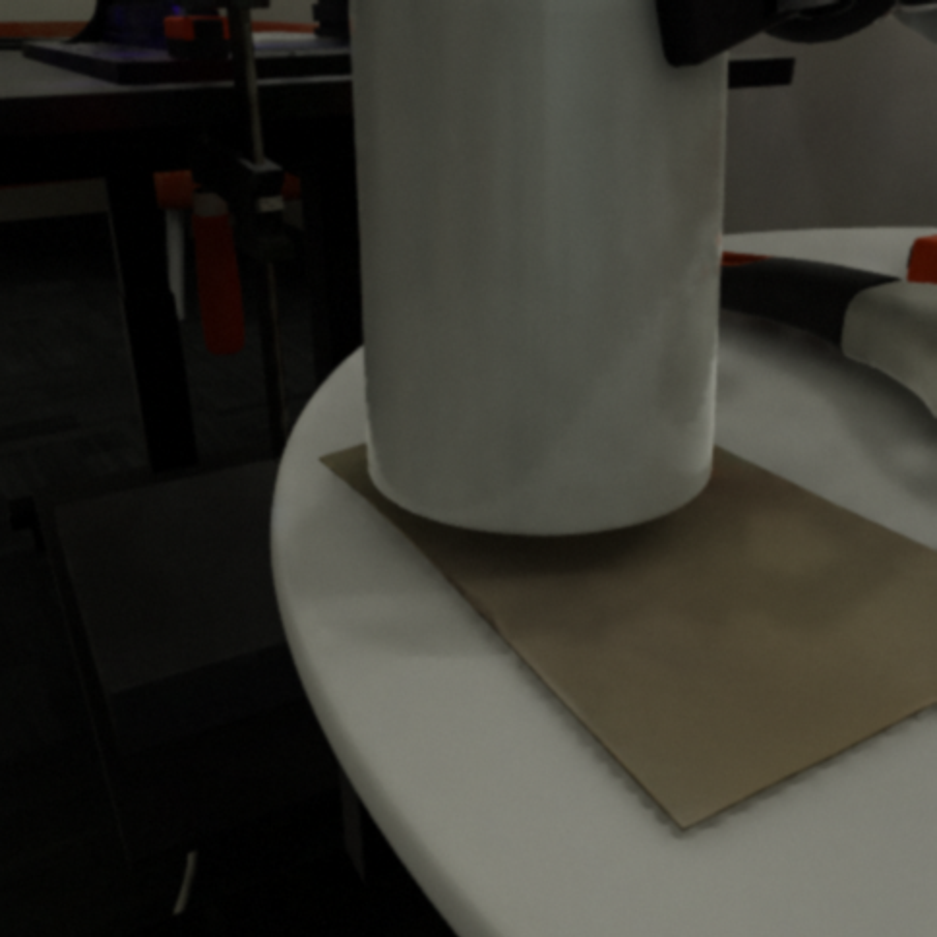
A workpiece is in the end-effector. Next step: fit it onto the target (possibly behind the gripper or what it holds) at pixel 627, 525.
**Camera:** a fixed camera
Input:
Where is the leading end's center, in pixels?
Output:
(535, 462)

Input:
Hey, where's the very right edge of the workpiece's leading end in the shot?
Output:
(709, 467)

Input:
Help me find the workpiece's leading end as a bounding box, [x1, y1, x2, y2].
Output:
[368, 407, 708, 538]

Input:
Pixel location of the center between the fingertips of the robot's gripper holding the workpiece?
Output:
(468, 41)

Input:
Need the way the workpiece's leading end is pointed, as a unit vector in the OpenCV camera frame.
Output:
[0.03, 0.91, 0.41]

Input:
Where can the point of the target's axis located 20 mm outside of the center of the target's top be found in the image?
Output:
(633, 453)

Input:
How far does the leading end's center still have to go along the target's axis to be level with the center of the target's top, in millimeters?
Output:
7.3 mm

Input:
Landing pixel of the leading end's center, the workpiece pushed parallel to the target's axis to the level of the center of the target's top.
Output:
(534, 486)

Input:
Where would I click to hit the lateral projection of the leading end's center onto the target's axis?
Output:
(629, 499)

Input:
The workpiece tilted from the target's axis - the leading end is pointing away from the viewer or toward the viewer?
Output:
Toward

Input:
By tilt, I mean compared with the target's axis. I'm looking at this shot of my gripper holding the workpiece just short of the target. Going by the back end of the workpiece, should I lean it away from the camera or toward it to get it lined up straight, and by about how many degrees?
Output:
Toward the camera, 3°

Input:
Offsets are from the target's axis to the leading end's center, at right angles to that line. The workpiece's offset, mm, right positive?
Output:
-24.7 mm

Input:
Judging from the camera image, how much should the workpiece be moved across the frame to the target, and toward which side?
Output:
24.7 mm toward the right

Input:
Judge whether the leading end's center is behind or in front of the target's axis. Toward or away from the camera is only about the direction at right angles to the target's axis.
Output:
Behind

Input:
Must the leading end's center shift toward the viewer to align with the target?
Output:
Yes

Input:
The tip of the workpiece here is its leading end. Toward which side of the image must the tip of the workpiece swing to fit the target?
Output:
Left
